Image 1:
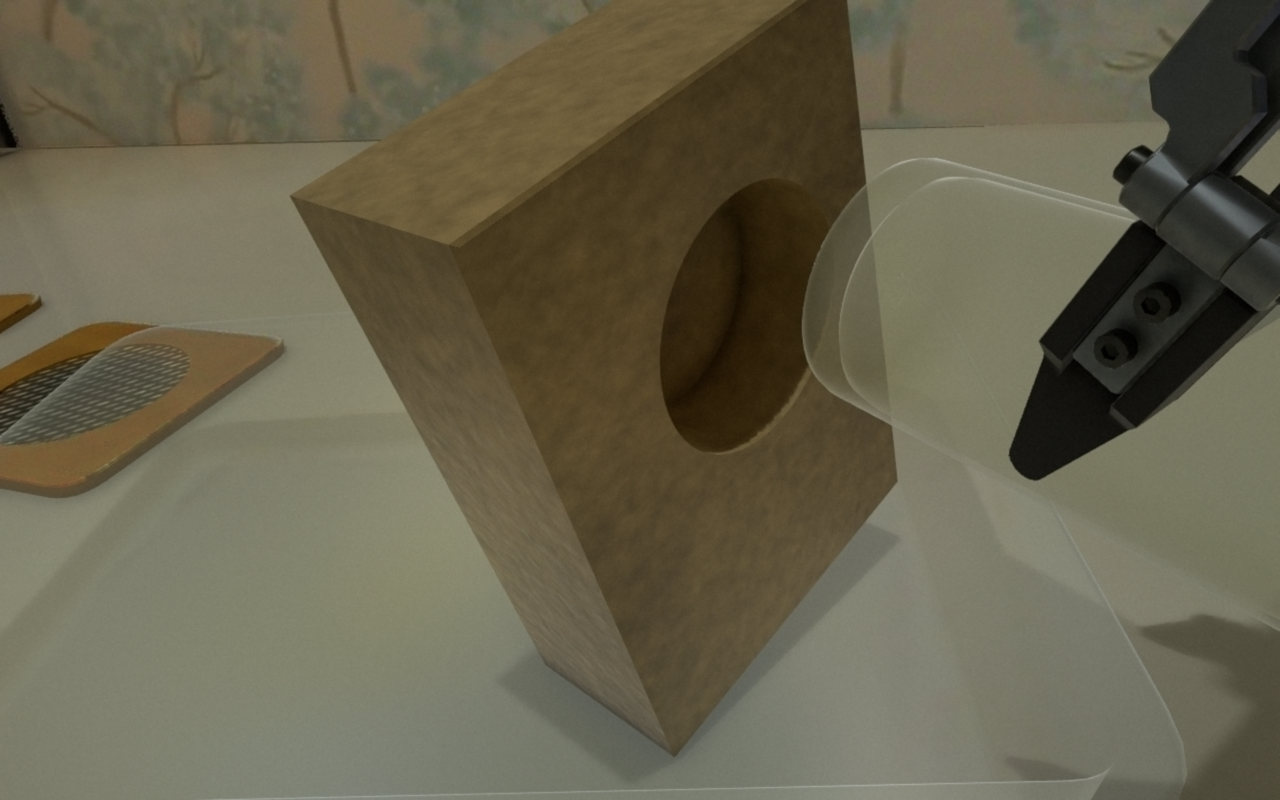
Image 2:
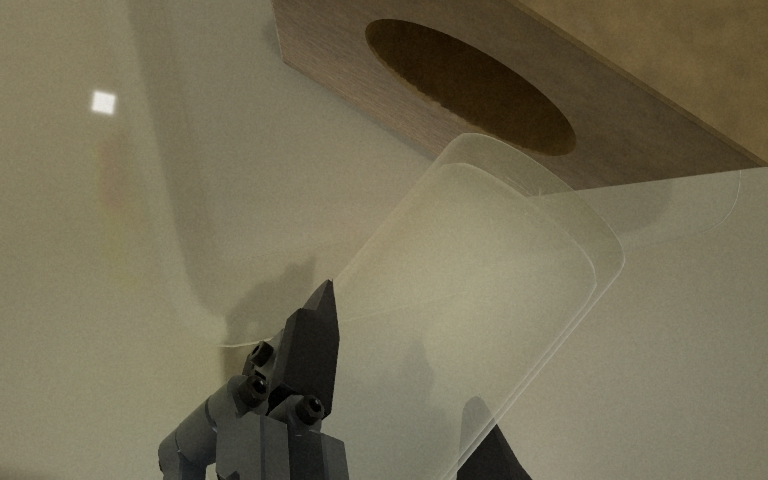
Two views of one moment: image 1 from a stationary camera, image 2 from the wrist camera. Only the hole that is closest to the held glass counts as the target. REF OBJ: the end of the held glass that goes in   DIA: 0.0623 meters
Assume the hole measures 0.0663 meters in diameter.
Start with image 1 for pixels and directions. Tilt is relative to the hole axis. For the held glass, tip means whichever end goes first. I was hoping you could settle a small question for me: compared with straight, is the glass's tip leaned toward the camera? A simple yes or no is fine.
No
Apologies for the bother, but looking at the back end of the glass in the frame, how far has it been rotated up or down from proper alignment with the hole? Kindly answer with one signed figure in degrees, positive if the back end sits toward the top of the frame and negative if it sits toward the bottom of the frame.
-7.4°
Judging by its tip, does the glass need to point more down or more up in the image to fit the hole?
down
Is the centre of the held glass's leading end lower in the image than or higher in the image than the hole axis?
Higher
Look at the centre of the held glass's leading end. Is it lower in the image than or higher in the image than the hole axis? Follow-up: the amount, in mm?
Higher, 17.6 mm
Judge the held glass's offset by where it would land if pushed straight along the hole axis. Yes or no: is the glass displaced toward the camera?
No
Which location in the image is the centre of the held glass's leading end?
(882, 278)
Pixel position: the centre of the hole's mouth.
(755, 321)
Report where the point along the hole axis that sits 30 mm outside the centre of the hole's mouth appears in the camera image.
(866, 354)
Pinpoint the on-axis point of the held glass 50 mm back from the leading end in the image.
(1065, 351)
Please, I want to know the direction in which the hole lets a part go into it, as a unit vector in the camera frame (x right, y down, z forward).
[-0.72, -0.29, 0.63]
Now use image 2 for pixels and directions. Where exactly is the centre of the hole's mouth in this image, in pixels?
(467, 93)
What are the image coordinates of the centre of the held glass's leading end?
(541, 195)
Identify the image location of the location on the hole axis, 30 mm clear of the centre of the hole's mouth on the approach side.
(413, 185)
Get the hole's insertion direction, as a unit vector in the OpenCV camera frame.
[0.50, -0.86, 0.03]
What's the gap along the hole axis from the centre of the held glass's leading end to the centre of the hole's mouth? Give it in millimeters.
11.8 mm
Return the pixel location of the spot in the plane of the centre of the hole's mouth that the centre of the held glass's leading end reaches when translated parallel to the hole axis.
(561, 161)
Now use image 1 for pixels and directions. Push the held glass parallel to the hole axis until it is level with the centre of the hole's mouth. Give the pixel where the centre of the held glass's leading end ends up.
(841, 269)
